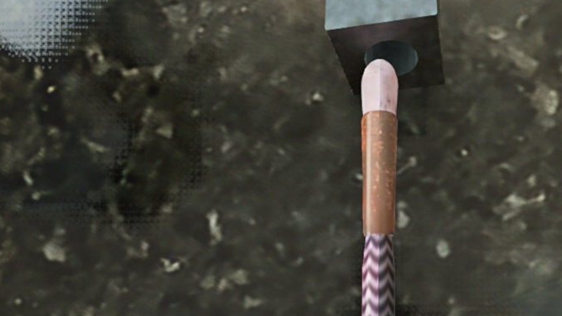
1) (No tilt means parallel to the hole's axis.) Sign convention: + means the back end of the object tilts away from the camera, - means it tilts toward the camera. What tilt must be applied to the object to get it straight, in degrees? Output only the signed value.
-10
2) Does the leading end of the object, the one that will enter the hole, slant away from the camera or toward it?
toward
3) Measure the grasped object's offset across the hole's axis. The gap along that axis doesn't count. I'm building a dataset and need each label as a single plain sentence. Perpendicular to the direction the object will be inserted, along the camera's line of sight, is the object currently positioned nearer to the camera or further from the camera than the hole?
It is positioned nearer to the camera.
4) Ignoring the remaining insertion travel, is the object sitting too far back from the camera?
No.
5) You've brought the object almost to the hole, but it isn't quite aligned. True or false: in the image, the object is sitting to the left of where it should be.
True
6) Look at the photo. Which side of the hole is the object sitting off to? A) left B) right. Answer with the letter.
A
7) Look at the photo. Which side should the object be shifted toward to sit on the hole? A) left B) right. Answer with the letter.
B
